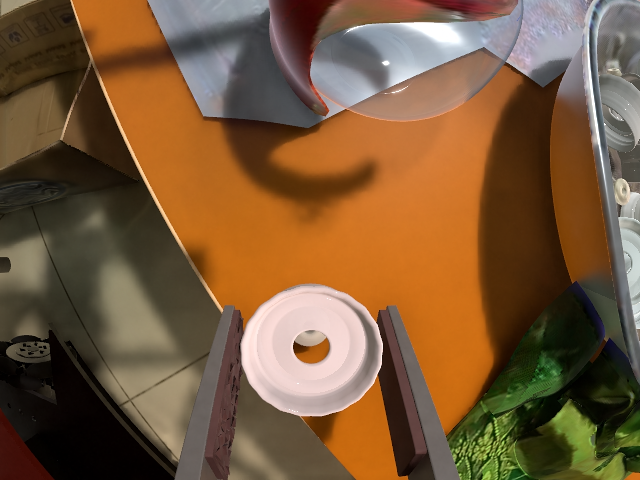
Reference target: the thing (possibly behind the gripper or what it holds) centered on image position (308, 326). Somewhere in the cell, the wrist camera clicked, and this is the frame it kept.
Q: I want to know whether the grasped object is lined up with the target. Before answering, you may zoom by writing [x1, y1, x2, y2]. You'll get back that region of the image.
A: [260, 250, 430, 420]
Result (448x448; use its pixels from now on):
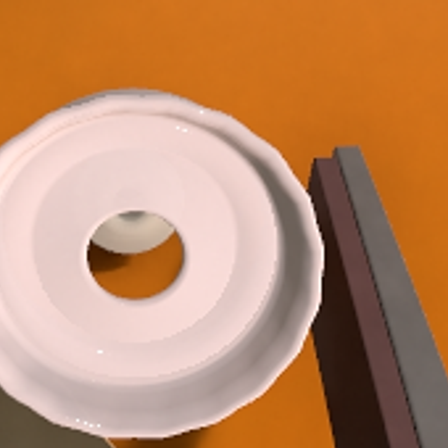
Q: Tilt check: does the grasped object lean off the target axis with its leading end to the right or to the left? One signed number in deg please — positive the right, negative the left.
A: 0
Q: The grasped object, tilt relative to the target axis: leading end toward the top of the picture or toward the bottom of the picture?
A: up
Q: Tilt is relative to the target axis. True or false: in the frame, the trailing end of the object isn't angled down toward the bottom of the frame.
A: False
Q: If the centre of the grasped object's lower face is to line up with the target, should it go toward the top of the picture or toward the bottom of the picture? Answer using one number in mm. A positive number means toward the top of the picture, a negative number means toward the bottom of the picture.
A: 3.2
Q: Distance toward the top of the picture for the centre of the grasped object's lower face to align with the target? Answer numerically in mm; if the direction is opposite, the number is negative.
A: 3.2
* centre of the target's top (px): [128, 202]
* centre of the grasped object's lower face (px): [132, 224]
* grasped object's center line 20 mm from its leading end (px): [136, 272]
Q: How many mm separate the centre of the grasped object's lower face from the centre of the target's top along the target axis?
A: Can't tell exactly when looking along the axis: about 0 to 11 mm. A side view would settle it.
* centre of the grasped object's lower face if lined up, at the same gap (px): [128, 204]
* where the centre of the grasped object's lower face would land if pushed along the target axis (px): [132, 222]
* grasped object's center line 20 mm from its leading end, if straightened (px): [135, 265]
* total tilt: 3°
